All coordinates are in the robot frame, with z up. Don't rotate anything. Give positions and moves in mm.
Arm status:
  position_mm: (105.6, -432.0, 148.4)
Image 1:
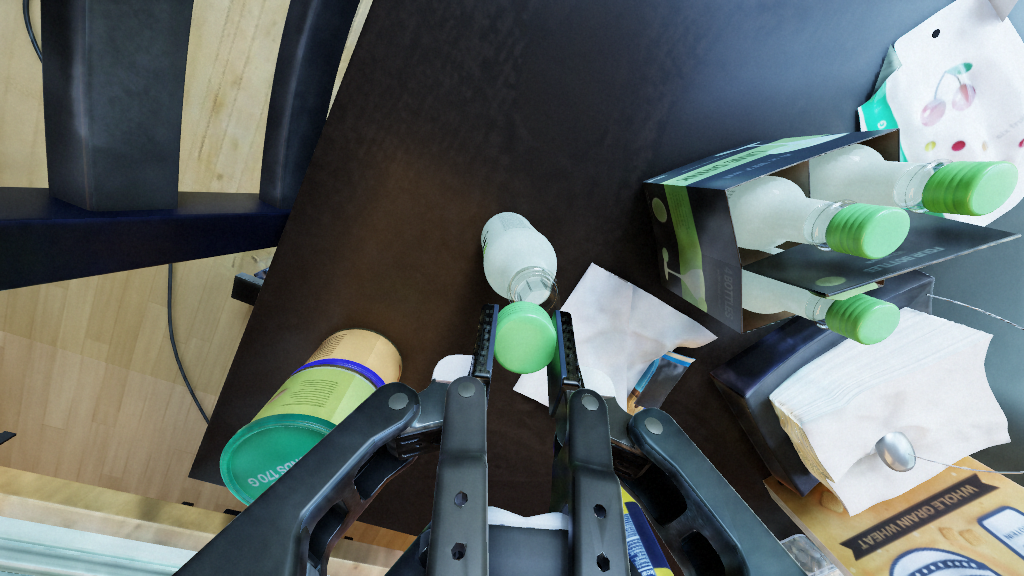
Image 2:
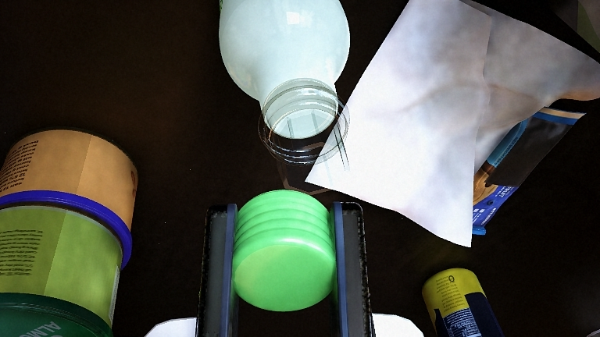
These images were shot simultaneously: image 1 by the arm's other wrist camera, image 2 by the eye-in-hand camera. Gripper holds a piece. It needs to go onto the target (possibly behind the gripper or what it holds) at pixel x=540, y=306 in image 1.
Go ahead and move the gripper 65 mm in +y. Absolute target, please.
(105.6, -367.0, 148.4)
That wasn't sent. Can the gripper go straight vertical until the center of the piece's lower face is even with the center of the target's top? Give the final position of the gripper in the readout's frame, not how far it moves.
(105.6, -432.0, 133.7)
